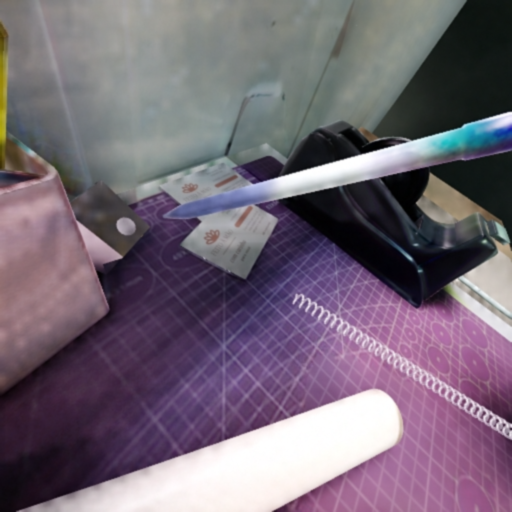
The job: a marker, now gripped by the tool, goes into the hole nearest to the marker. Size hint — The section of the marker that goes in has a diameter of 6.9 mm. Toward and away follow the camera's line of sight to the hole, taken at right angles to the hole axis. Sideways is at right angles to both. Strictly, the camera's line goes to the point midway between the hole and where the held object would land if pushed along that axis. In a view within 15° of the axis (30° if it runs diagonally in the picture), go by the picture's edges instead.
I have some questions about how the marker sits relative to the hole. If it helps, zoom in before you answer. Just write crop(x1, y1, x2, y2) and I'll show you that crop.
crop(80, 160, 200, 280)
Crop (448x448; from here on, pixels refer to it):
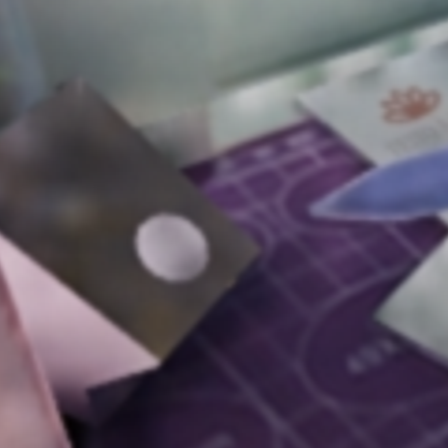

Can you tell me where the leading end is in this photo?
(314, 211)

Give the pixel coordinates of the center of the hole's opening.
(173, 248)

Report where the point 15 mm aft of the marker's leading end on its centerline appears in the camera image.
(394, 191)

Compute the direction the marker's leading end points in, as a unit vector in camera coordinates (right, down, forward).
[-0.86, 0.07, 0.51]

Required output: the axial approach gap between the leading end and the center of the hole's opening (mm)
35 mm

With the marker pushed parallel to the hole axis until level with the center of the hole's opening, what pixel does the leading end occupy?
(184, 268)

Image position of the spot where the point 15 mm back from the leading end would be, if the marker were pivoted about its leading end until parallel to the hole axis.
(386, 179)

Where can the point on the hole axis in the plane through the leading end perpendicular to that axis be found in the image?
(302, 186)

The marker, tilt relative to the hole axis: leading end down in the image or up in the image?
Up

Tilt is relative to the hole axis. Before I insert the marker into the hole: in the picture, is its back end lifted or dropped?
Dropped

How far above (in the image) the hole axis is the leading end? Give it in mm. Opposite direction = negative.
-3

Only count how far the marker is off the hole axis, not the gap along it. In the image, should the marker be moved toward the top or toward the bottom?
Top

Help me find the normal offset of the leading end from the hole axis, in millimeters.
3 mm
